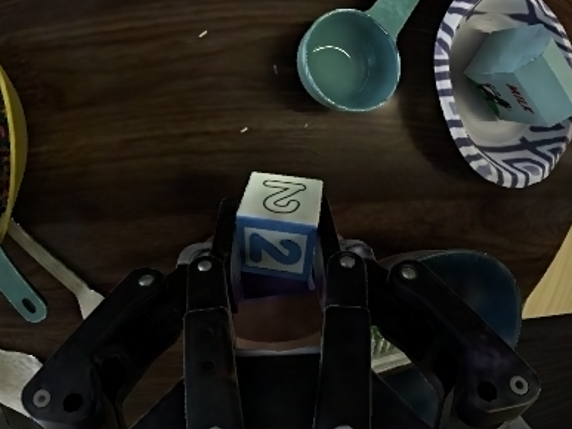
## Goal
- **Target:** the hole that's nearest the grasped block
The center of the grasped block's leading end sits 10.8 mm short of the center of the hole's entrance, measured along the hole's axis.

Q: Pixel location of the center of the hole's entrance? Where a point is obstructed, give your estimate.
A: (273, 267)
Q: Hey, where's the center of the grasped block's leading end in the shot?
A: (279, 250)
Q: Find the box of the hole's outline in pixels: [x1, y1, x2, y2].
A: [236, 239, 315, 300]
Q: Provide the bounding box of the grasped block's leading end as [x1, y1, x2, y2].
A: [237, 223, 315, 282]
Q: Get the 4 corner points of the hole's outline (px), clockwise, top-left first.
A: (236, 248), (299, 239), (315, 288), (243, 300)
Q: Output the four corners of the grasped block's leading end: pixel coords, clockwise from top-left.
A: (252, 223), (315, 231), (309, 282), (237, 272)
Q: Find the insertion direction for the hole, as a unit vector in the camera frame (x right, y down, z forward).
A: [0.06, 0.73, 0.68]
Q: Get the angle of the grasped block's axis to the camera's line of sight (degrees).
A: 45
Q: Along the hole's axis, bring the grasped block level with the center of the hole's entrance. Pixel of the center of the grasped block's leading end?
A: (279, 267)
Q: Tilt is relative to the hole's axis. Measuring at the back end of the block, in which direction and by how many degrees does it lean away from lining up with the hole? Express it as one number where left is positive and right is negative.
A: -4°
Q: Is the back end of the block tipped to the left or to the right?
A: right
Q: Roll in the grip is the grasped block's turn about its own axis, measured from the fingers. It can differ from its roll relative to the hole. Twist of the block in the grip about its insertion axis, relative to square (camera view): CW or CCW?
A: CW
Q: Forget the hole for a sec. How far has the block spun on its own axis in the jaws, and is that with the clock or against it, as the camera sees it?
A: 10 degrees with the clock
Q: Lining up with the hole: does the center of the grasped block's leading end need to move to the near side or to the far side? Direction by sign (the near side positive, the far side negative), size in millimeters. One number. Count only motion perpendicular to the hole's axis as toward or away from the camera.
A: -0.2
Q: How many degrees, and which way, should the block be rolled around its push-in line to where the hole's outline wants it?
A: 19° counterclockwise.
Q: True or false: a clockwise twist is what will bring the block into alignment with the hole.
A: False
